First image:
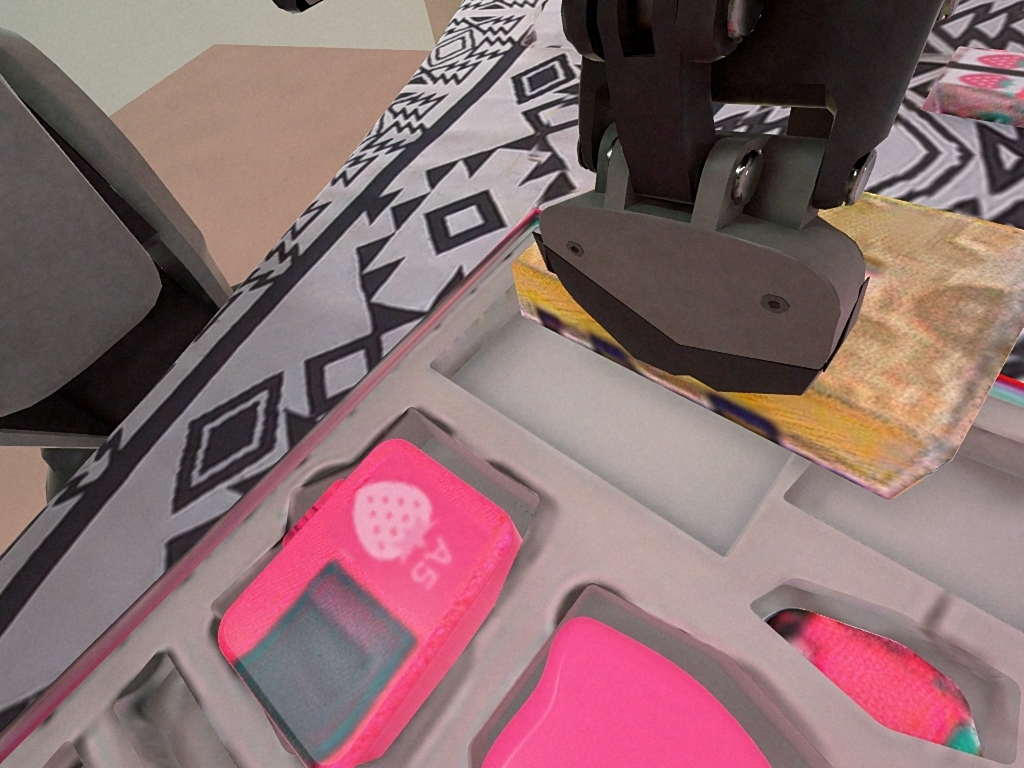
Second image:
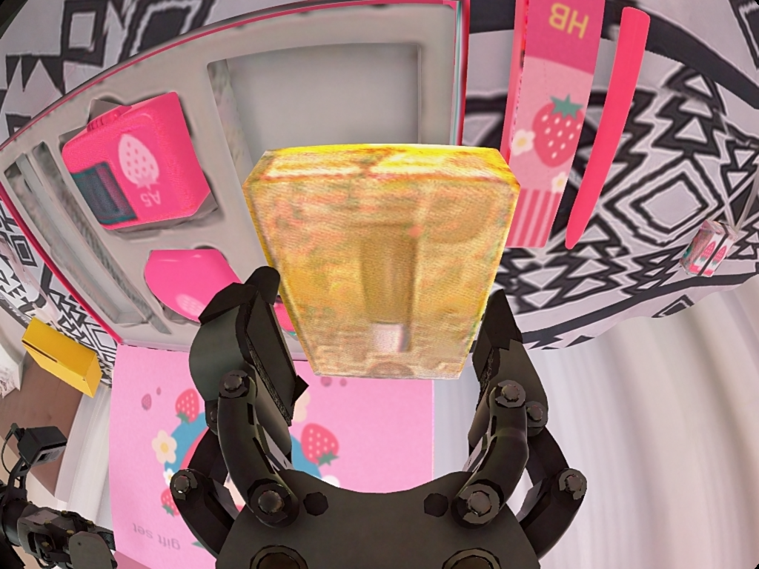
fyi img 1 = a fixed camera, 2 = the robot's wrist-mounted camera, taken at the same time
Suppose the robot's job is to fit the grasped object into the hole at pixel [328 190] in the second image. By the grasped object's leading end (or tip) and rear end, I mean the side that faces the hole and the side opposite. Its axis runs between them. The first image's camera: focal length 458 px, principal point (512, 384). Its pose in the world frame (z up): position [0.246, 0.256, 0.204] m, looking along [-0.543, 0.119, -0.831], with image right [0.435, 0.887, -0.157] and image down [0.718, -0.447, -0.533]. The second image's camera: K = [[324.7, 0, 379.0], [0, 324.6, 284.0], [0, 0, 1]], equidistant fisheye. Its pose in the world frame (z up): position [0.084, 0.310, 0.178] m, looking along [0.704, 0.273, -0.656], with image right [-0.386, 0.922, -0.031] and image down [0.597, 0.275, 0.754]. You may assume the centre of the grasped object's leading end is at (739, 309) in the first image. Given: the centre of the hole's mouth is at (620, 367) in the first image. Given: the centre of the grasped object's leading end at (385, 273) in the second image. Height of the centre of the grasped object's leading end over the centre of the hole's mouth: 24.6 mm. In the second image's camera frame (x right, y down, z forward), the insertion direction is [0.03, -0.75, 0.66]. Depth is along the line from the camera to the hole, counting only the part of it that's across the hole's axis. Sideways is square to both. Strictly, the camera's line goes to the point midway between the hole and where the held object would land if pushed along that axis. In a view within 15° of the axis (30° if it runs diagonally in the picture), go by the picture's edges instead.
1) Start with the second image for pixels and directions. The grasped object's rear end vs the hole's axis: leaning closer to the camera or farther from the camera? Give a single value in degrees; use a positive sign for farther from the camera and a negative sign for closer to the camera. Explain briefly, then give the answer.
Leading end at (385, 273)
20 mm back along its center line: (385, 310)
If it were straight, that would be at (384, 310)
The difference has a component of 0.5 px closer to the camera
At about 1.52 px/mm, that's 0.5 / 1.52 = 0.3 mm
Its rear end leans asin(0.3 / 20) = 1° that way, so its leading end points farther from the camera
Answer: -1
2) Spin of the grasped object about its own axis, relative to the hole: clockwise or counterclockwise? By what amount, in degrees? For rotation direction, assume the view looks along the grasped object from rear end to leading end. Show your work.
Across its leading end, its midline runs from (297, 275) to (473, 272)
Matched to the hole, that would run from (298, 275) to (473, 272)
So it's rolled about 0°
Answer: 0°
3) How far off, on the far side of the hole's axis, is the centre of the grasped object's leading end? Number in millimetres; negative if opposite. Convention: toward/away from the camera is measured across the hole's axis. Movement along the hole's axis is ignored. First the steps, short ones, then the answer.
The second image: leading end at (385, 273), hole at (328, 190)
The first image: leading end at (739, 309), hole at (620, 367)
Let g be the gap along the axis, d the offset away from the second image's camera, and s the offset to the right in the second image
s ≈ 29.5 mm
In the second image it looks 27.8 mm out along the axis: 0.56 g + 0.82 d - 0.15 s = 27.8
In the first image it looks 21.0 mm out along the axis: 0.56 g - 0.52 d + 0.64 s = 21.0
Solving: g = 24.6 mm, d = 22.5 mm
Answer: 22.5
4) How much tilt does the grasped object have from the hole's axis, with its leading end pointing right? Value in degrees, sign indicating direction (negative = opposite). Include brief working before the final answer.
Leading end at (385, 273)
20 mm back along its center line: (385, 310)
If it were straight, that would be at (384, 310)
The difference has a component of 0.7 px right
At about 2.5 px/mm, that's 0.7 / 2.5 = 0.3 mm
Its rear end leans asin(0.3 / 20) = 1° that way, so its leading end points left
Answer: -1
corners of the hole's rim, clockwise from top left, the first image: (546, 244), (850, 368), (743, 571), (427, 366)
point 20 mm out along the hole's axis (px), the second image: (320, 217)
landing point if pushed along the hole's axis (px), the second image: (386, 237)
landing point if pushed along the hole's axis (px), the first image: (722, 354)
